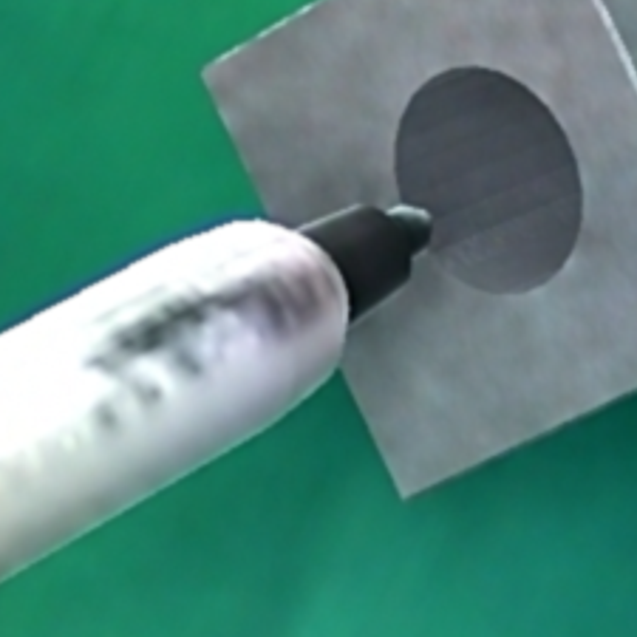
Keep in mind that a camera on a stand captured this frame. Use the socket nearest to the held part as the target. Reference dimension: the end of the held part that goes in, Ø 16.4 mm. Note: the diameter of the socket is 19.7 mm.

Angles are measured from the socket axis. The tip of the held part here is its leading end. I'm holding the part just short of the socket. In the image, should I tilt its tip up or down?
Down
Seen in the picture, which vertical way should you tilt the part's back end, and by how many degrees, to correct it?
Up, 4.7°
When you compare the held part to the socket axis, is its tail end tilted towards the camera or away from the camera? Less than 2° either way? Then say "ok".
Away
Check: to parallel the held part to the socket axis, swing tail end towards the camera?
Yes
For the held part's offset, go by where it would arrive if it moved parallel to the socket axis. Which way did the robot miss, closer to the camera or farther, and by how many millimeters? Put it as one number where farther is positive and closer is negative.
+2.3 mm
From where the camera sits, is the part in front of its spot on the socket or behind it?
behind
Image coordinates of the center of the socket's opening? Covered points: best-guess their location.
(487, 181)
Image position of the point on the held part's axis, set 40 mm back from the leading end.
(95, 404)
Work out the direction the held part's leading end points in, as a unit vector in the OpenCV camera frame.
[0.66, -0.33, 0.68]
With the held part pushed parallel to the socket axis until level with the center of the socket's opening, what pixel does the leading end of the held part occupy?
(473, 202)
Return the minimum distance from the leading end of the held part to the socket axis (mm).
2.6 mm
